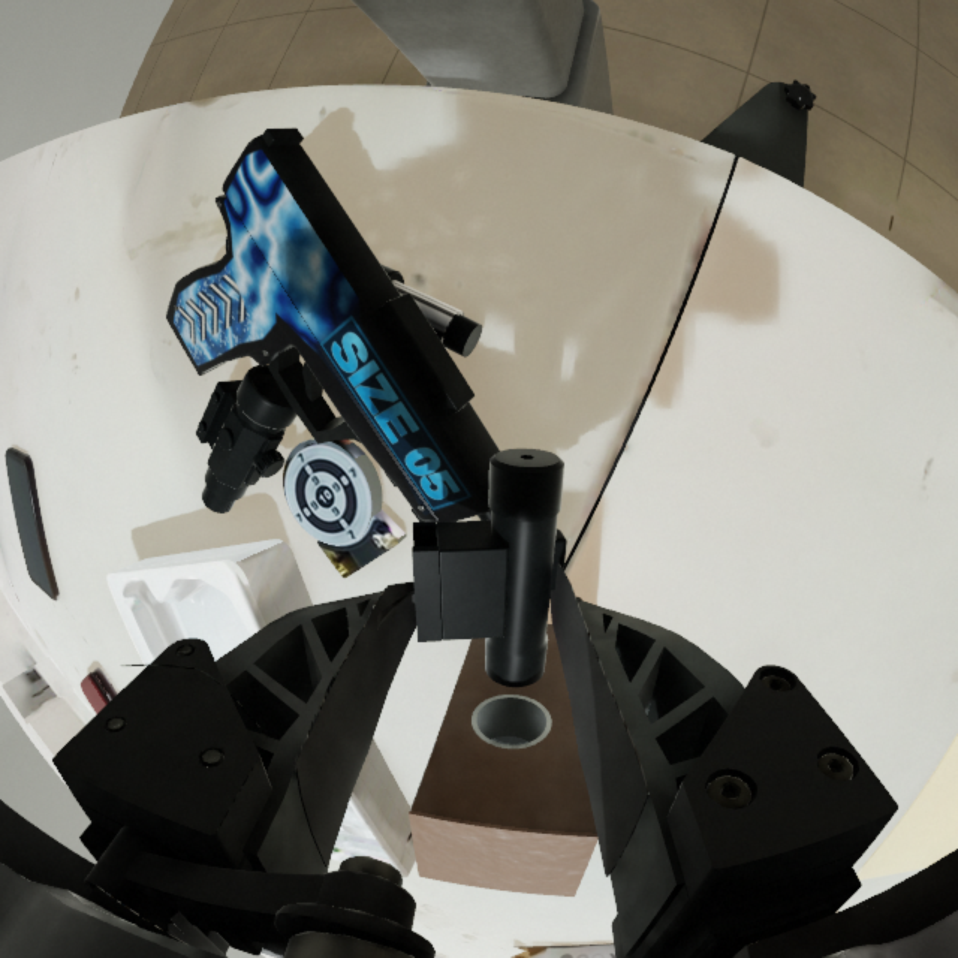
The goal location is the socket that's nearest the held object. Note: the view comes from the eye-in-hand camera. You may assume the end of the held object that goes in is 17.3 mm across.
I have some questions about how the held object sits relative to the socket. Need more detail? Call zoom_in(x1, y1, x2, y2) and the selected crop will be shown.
zoom_in(250, 390, 690, 830)
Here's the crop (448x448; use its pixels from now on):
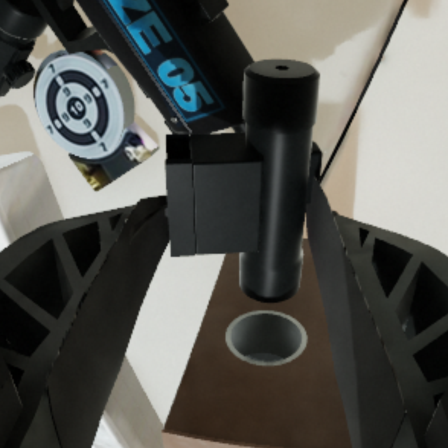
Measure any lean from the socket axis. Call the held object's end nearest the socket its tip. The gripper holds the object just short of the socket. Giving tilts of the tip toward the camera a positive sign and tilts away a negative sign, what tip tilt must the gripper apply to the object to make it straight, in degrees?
+3.9°
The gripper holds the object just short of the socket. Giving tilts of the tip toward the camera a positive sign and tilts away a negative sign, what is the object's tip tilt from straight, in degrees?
-3.9°
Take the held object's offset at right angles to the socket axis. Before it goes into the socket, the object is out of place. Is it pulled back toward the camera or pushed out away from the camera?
Pushed out
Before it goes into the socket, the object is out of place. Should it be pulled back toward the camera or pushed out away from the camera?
Pulled back
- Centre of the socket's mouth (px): (266, 336)
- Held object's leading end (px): (269, 284)
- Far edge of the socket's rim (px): (268, 313)
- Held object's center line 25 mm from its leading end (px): (274, 213)
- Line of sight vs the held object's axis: 47.7°
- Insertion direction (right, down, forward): [-0.02, 0.96, 0.27]
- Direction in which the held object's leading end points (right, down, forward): [-0.01, 0.94, 0.33]
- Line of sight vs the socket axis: 45.4°
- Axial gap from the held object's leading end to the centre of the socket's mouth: 17.1 mm
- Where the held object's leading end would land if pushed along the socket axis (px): (266, 326)
